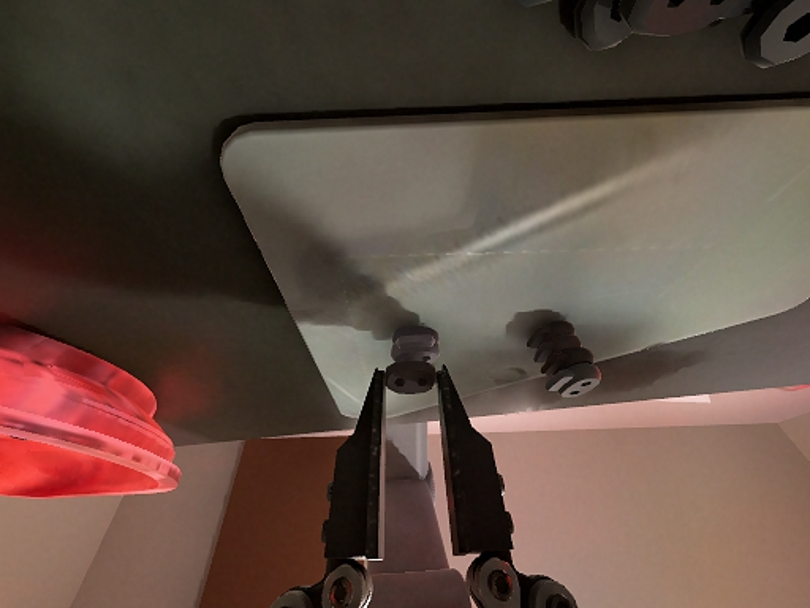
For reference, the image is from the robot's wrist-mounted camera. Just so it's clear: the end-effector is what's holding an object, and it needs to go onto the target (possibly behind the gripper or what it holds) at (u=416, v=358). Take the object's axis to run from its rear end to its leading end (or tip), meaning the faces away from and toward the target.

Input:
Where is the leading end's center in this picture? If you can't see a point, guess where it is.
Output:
(410, 372)
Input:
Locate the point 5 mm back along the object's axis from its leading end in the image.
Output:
(410, 379)
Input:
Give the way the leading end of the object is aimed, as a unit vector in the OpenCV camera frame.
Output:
[-0.02, -0.37, 0.93]
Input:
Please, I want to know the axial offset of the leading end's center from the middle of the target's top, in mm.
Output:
6 mm
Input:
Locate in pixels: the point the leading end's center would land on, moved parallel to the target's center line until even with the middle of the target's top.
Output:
(409, 358)
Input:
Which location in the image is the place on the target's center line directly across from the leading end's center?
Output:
(417, 371)
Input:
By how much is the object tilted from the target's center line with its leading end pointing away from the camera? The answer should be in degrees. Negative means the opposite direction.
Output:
+28
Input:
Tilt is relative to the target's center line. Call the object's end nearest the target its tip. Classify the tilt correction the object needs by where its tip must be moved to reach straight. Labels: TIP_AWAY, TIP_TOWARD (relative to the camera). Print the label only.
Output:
TIP_TOWARD
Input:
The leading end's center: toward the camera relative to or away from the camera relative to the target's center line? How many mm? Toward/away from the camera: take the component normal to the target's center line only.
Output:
0 mm
